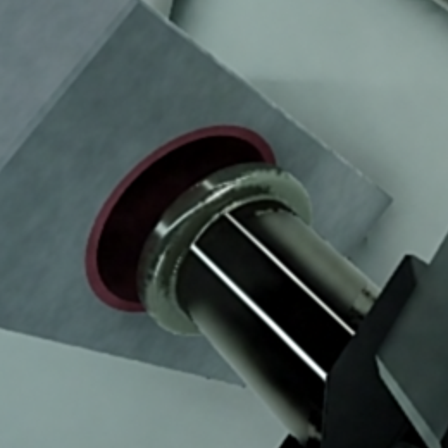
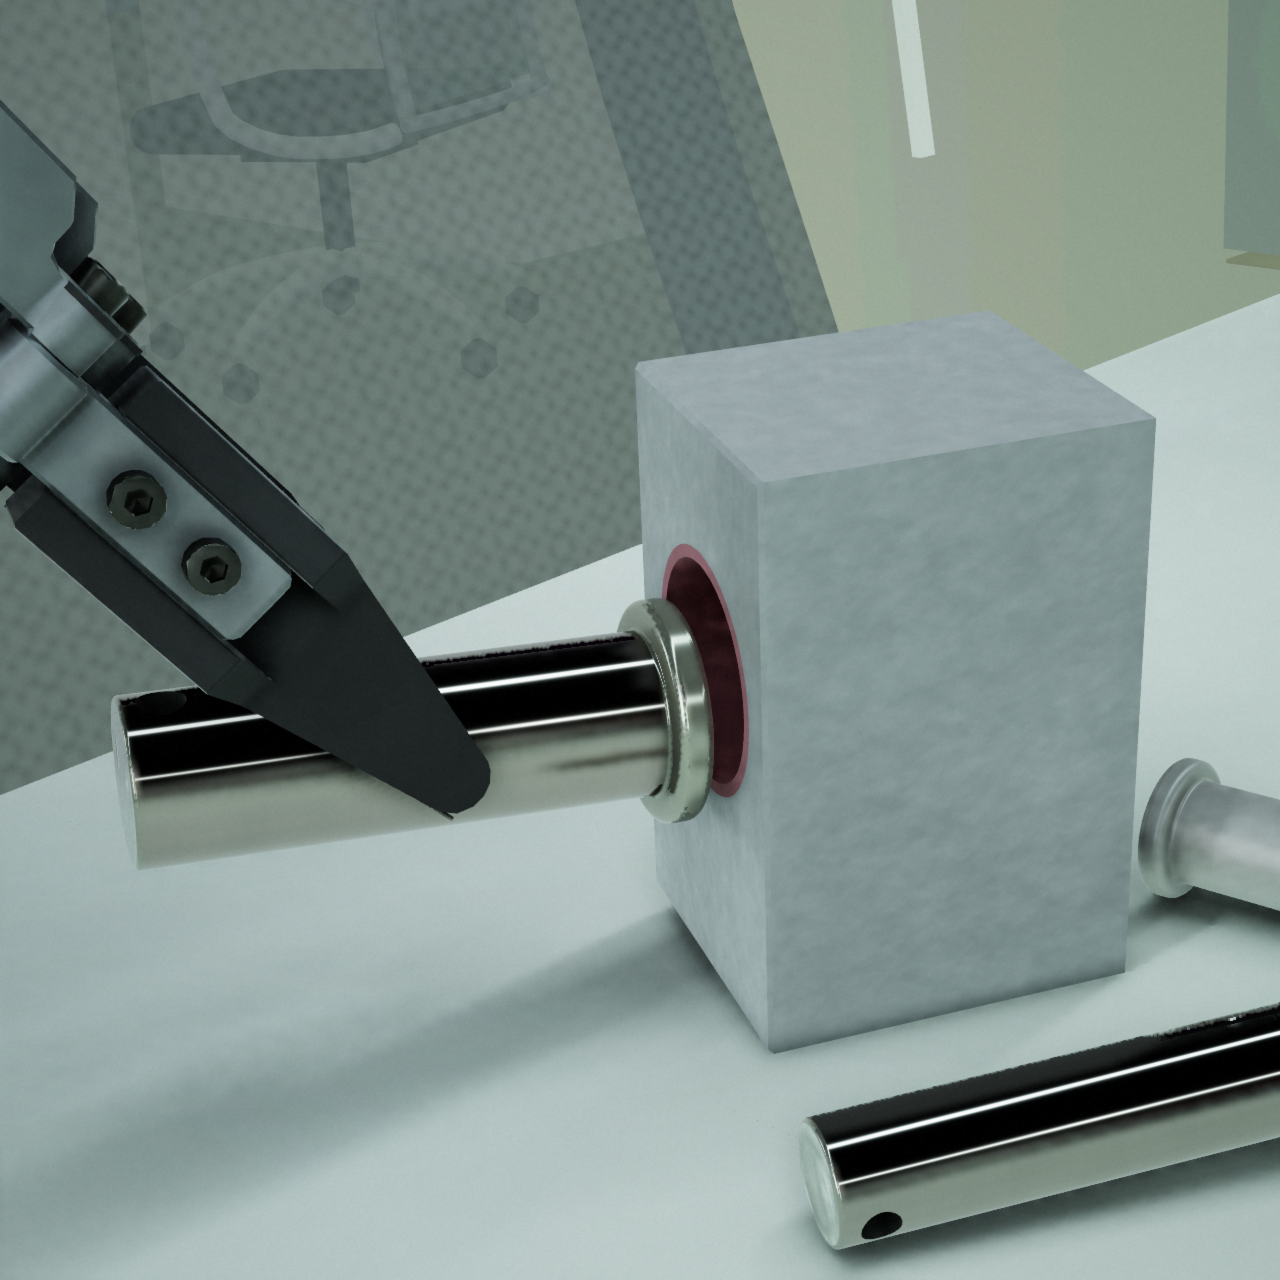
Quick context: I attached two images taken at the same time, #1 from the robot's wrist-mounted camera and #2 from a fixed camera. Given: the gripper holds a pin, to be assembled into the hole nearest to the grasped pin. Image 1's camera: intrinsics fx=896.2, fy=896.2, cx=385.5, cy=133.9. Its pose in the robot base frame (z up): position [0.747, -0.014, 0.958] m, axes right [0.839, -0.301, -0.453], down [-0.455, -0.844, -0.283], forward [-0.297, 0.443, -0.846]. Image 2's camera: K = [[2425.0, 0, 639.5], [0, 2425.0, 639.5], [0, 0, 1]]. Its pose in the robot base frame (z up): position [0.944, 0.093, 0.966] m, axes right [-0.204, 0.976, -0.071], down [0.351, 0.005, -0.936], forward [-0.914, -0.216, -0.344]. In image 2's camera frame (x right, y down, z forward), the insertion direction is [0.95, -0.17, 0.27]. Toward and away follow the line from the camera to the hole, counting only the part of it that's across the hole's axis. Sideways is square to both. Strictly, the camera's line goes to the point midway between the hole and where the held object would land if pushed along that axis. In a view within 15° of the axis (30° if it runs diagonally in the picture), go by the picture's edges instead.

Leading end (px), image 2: (678, 708)
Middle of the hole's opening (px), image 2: (703, 670)
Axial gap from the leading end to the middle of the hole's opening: 3.3 mm
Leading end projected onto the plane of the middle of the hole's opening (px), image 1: (206, 228)
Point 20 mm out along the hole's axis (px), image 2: (540, 700)
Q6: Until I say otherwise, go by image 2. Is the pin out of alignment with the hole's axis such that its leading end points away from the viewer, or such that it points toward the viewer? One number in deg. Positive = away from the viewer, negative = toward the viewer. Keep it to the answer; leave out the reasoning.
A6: 1
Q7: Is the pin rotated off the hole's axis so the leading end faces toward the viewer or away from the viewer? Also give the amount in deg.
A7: Away, 1°
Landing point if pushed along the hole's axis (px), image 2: (705, 703)
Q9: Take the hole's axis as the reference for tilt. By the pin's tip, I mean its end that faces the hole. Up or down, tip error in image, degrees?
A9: Down 3°
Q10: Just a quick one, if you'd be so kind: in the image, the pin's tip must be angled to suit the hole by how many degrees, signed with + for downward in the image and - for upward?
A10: -3°
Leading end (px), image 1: (220, 242)
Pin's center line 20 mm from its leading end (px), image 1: (308, 330)
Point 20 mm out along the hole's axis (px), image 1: (278, 311)
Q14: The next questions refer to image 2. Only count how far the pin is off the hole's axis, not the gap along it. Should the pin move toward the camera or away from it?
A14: toward
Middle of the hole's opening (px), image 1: (188, 221)
